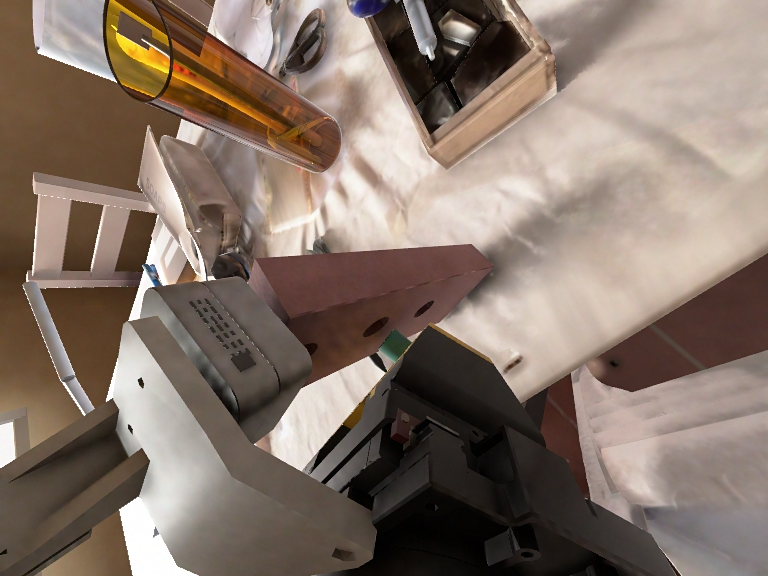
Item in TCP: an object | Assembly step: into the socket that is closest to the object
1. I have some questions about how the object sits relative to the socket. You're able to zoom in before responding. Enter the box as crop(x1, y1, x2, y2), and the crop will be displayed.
crop(330, 290, 430, 390)
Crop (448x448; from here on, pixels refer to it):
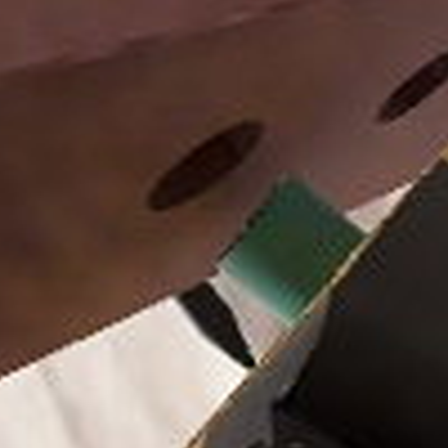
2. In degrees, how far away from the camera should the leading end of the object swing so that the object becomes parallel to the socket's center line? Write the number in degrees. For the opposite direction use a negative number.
14
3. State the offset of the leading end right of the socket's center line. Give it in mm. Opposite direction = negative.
0.7
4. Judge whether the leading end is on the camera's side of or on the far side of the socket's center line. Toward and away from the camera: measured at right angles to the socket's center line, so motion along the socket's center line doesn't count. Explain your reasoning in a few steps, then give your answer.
Leading end at (251, 217), socket at (206, 166)
Gap along the axis ≈ 5.6 mm
Pushed straight in, it lands at (225, 182)
Its miss has a component of 24.2 px away from the camera
Scale that way ≈ 2.22 px/mm
Offset = 24.2 / 2.22 = 10.9 mm
=> Far side
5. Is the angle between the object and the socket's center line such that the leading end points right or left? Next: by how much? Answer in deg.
15 deg left
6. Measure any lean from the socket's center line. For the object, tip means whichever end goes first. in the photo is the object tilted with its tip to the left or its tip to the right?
left
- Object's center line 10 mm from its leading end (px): (313, 267)
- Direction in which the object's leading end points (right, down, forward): [-0.78, -0.61, 0.11]
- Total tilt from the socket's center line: 20 deg
